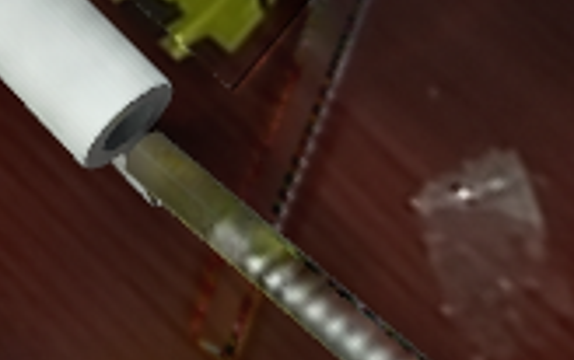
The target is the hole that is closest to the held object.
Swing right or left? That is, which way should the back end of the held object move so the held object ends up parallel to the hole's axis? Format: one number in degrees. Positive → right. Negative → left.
-5
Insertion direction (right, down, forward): [-0.67, -0.68, 0.29]
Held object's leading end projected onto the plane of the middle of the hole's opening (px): (124, 132)
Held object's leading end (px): (142, 152)
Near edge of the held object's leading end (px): (135, 145)
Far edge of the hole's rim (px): (135, 134)
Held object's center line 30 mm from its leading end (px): (305, 289)
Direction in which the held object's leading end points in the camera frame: [-0.71, -0.59, 0.39]
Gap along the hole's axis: 0.0040 m
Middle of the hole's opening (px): (129, 126)
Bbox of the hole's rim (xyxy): [103, 101, 154, 151]
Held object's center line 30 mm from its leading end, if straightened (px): (293, 308)
